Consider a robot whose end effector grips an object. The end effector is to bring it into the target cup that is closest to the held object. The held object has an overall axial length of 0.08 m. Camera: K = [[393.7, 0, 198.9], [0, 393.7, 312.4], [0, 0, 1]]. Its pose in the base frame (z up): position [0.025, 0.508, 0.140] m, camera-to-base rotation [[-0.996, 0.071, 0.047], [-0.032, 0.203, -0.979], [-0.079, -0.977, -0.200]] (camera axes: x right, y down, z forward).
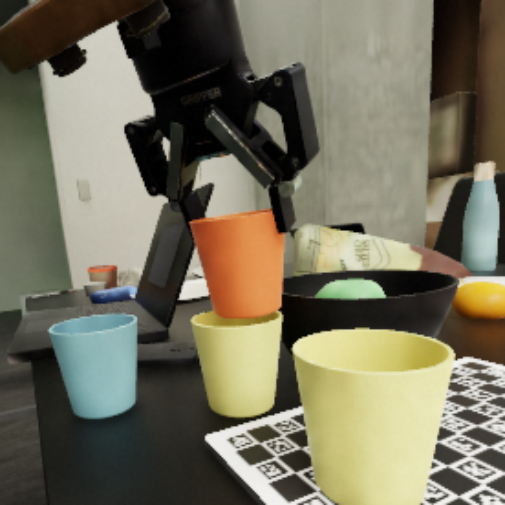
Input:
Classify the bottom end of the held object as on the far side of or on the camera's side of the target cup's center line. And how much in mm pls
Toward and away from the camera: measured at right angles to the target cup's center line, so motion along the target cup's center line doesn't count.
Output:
Can't tell exactly from this view: probably between 17 mm to the camera's side and 13 mm to the far side. A closer look or another angle would help.
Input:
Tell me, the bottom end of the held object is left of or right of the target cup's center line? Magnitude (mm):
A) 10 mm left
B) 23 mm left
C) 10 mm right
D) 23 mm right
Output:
C
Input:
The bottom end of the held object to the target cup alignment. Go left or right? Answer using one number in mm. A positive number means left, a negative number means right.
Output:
10
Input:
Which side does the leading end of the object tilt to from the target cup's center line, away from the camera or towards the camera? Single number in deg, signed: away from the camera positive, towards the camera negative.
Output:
4
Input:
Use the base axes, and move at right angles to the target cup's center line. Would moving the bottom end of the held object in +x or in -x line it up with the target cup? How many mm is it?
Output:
10 mm +x
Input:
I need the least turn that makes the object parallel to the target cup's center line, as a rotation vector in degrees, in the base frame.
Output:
[4, -4, 0]
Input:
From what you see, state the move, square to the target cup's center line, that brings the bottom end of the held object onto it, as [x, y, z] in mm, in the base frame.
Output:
[10.5, 4.5, 0.0]
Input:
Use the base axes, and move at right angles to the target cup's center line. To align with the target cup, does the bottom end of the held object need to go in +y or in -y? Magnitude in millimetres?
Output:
Unclear from this view: probably between 18 mm -y and 11 mm +y. A closer look or another angle would help.
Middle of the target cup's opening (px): [236, 316]
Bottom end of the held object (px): [247, 309]
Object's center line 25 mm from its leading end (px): [244, 281]
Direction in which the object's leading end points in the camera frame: [0.14, 0.95, 0.26]
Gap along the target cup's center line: 4 mm
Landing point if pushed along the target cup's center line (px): [247, 314]
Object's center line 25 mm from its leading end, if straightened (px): [246, 280]
